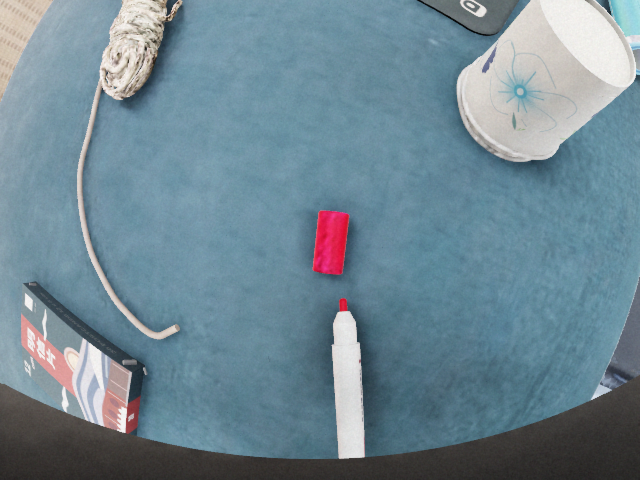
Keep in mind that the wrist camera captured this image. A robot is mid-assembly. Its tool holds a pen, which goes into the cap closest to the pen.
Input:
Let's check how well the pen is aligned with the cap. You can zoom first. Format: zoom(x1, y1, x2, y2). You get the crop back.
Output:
zoom(300, 260, 410, 370)
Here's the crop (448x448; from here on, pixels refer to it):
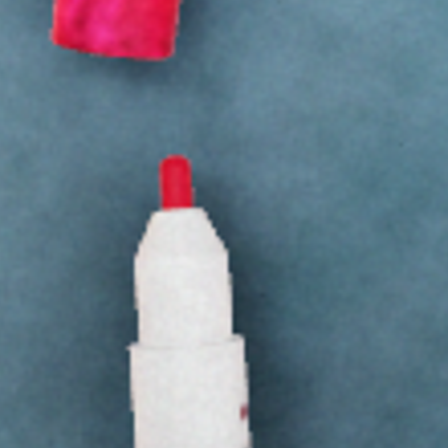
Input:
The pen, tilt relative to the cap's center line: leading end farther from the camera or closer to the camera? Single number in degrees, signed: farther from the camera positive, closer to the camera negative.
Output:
15
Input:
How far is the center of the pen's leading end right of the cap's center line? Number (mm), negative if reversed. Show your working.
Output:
Leading end at [174, 156], cap at [112, 48]
Gap along the axis ≈ 13.0 mm
Pushed straight in, it lands at [186, 56]
Its miss has a component of 74.5 px right
Scale that way ≈ 7.84 px/mm
Offset = 74.5 / 7.84 = 9.5 mm
Final answer: 9.5
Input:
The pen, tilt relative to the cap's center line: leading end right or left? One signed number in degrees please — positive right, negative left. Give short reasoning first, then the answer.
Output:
Leading end at [174, 156]
30 mm back along its center line: [189, 386]
If it were straight, that would be at [146, 370]
The difference has a component of 41.8 px right
At about 7.64 px/mm, that's 41.8 / 7.64 = 5.5 mm
Its back end leans asin(5.5 / 30) = 11° that way, so its leading end points left
Final answer: -11
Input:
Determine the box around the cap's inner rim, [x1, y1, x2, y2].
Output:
[59, 39, 164, 57]
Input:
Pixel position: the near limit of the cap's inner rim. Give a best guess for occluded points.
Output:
[109, 55]
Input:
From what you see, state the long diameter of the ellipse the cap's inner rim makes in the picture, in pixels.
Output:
106
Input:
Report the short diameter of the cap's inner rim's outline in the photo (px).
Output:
13
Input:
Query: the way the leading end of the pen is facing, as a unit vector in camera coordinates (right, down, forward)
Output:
[-0.06, -0.97, 0.25]
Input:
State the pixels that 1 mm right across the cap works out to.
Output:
7.8
